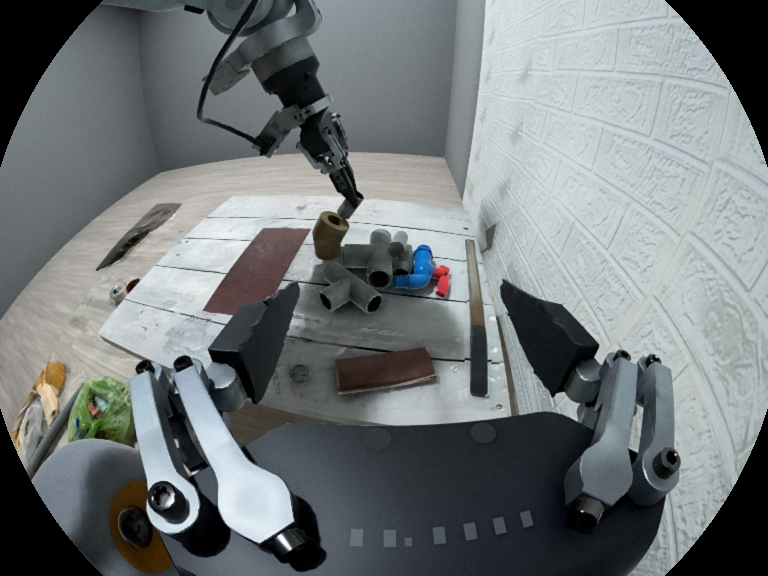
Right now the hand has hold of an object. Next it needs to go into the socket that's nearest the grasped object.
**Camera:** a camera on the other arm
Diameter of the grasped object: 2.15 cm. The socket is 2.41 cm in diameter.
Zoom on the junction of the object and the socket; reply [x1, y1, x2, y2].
[280, 160, 380, 260]
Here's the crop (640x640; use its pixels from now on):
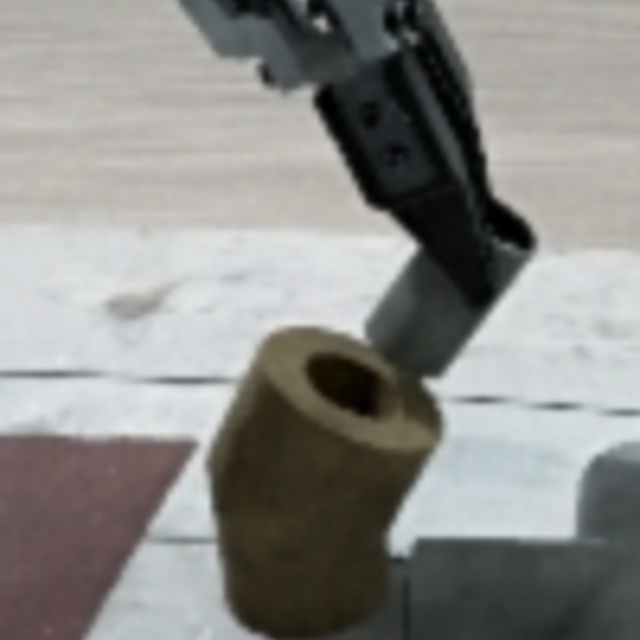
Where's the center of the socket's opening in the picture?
x=354, y=386
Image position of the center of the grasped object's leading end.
x=404, y=348
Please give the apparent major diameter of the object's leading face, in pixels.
96 px
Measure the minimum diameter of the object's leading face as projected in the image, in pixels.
44 px
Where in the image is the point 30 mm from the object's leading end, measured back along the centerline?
x=477, y=248
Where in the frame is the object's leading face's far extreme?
x=414, y=329
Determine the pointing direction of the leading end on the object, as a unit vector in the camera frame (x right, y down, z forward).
[-0.59, 0.59, 0.55]
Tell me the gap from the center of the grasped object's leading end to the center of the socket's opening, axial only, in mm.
8 mm
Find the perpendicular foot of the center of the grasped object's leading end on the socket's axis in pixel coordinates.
x=369, y=358
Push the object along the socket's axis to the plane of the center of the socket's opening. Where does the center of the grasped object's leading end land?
x=389, y=375
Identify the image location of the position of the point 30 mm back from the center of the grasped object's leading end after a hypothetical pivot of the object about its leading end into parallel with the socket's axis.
x=466, y=239
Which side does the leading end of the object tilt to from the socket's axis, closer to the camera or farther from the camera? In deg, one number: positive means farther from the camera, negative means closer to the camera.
2
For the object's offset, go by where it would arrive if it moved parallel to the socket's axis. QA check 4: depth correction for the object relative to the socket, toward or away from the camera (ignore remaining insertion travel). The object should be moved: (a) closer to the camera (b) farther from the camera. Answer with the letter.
a
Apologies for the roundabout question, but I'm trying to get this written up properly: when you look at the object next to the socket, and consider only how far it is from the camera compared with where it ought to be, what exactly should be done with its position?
Move it closer to the camera
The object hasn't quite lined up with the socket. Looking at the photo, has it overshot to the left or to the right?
It has overshot to the right.
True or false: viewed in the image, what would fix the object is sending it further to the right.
False
